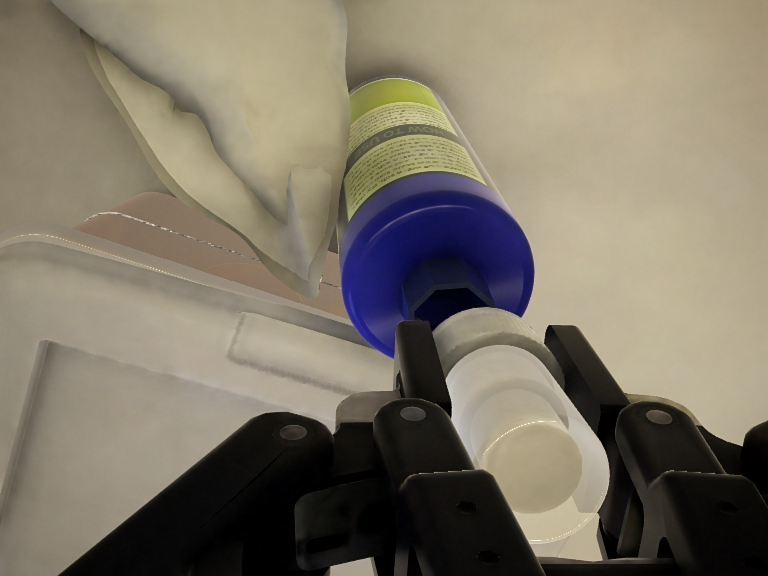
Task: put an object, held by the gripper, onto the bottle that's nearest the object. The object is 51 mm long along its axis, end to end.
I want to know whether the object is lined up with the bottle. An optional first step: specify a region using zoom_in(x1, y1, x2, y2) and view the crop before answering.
zoom_in(220, 136, 660, 576)
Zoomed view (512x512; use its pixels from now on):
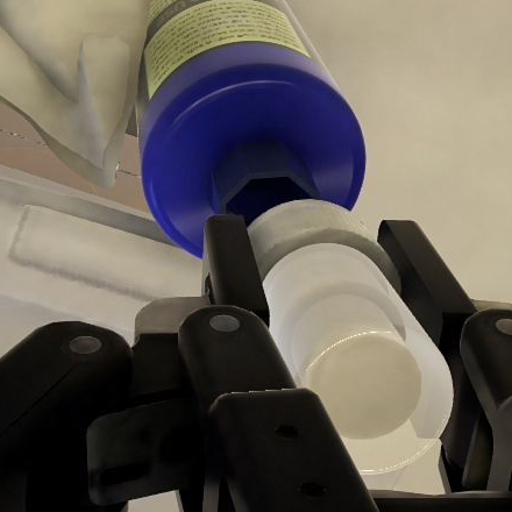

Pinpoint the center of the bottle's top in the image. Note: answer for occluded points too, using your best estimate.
[269, 216]

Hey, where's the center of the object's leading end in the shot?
[304, 272]

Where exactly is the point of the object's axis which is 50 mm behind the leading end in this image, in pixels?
[371, 400]

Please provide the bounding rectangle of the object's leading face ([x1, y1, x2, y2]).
[229, 199, 379, 342]

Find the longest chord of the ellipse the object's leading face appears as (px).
152 px

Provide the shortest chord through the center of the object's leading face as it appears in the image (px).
141 px

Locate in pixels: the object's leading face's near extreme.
[280, 203]

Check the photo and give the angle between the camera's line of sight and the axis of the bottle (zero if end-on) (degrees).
31°

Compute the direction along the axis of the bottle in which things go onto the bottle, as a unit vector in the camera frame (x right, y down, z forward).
[-0.09, -0.45, 0.89]

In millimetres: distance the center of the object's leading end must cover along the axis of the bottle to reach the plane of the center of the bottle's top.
22 mm

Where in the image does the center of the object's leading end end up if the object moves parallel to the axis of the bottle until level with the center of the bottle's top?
[283, 212]

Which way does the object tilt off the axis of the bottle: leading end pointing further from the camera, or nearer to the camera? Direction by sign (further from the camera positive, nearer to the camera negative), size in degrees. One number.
13

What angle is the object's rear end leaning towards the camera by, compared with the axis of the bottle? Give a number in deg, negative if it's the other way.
13

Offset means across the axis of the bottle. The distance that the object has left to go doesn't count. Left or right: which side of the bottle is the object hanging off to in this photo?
right

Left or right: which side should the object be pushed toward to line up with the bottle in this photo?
left
